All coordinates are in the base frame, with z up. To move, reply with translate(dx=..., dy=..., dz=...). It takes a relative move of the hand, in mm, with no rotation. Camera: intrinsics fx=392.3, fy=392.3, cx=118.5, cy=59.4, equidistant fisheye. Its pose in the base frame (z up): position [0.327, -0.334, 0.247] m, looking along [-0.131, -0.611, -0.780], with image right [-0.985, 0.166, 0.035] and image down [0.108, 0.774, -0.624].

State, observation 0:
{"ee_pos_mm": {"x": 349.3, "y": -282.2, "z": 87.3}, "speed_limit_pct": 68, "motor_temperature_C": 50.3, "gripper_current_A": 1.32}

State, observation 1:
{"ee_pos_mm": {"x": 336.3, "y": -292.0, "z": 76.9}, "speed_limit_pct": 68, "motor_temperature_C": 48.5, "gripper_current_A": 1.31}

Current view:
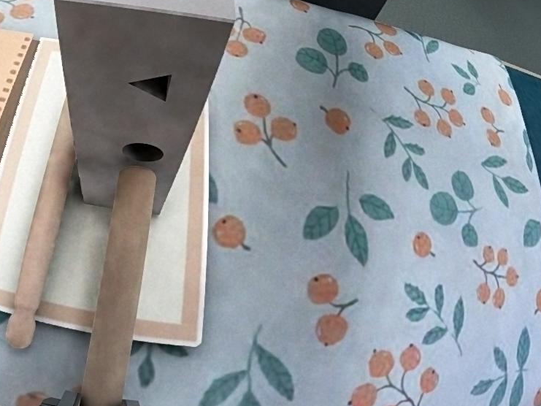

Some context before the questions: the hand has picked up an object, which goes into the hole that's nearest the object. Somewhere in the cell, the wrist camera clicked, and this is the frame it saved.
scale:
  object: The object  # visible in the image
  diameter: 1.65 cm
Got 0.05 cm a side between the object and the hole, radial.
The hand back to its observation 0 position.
translate(dx=13.0, dy=9.8, dz=10.4)

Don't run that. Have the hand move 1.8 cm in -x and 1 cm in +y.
translate(dx=-18.0, dy=10.0, dz=0.0)
